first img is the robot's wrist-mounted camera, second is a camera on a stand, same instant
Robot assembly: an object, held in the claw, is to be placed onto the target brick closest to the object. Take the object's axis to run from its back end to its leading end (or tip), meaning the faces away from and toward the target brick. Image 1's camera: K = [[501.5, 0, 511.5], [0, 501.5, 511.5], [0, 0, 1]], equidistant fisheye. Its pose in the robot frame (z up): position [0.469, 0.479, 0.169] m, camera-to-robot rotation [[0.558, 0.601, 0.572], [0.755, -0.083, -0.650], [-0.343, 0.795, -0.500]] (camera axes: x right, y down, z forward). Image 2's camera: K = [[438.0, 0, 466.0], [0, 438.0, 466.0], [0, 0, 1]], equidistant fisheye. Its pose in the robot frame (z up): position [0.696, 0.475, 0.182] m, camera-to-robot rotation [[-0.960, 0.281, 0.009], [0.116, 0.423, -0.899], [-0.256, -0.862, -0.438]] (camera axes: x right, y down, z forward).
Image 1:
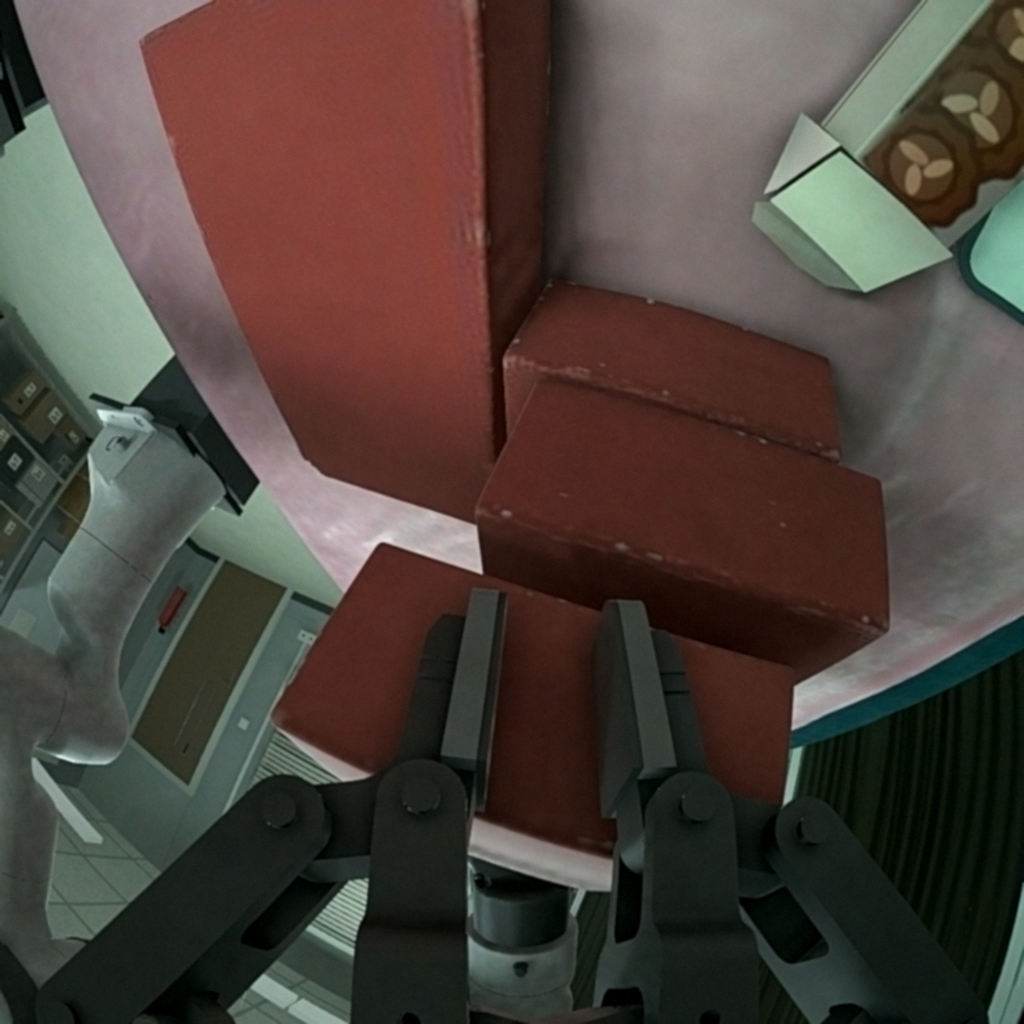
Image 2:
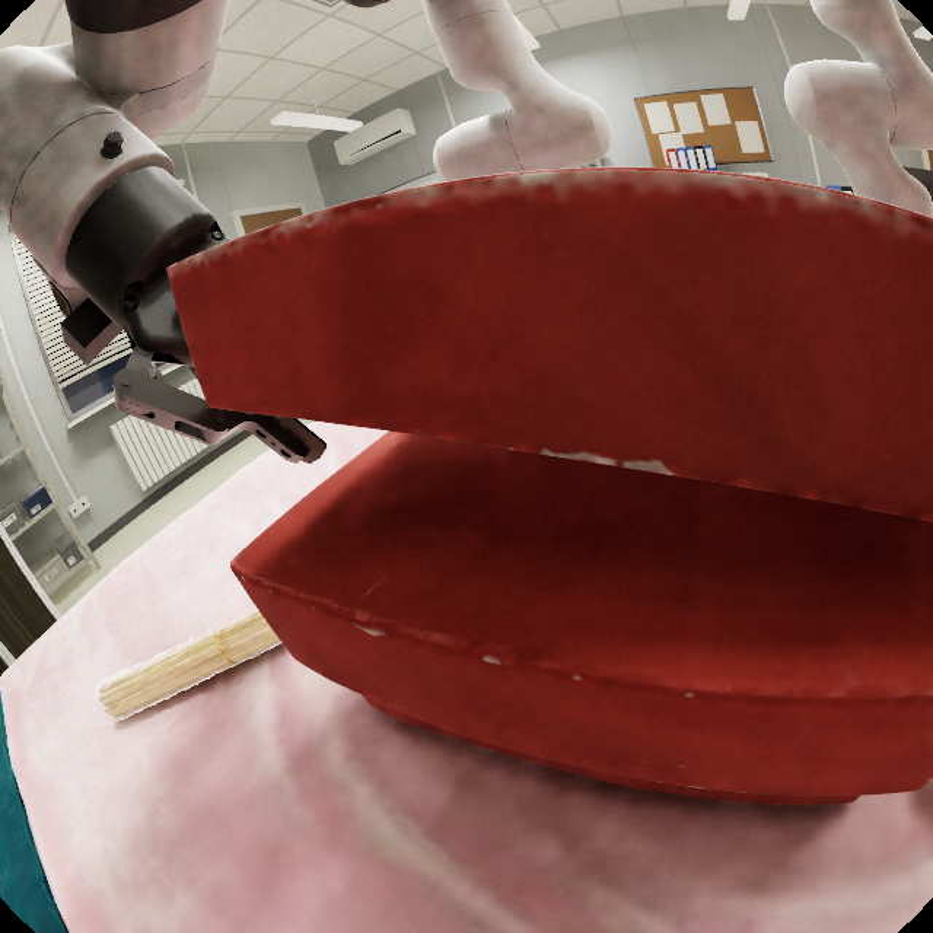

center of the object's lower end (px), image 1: (545, 744)
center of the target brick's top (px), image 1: (613, 686)
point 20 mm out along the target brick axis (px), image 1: (600, 727)
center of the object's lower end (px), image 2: (579, 364)
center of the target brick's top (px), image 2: (579, 497)
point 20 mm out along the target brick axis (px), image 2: (569, 438)
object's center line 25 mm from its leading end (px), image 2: (578, 285)
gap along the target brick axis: 34.9 mm
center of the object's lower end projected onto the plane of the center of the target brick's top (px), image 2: (595, 462)
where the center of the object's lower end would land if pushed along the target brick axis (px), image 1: (569, 673)
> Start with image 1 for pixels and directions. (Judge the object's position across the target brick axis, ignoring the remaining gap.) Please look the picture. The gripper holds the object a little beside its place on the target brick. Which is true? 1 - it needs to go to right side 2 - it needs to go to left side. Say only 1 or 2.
1
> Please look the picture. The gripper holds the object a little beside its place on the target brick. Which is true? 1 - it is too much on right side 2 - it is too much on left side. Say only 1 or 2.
2
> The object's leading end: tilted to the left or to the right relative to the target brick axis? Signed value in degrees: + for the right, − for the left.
-1
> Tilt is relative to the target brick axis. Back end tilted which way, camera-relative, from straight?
Toward the camera.
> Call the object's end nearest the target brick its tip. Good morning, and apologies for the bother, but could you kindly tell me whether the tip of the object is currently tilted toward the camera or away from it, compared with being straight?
Away
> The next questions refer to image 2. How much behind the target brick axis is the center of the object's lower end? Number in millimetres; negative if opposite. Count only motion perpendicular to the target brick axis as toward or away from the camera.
19.9
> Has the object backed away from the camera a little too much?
Yes
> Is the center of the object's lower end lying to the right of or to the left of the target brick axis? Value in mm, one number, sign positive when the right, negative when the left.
6.8
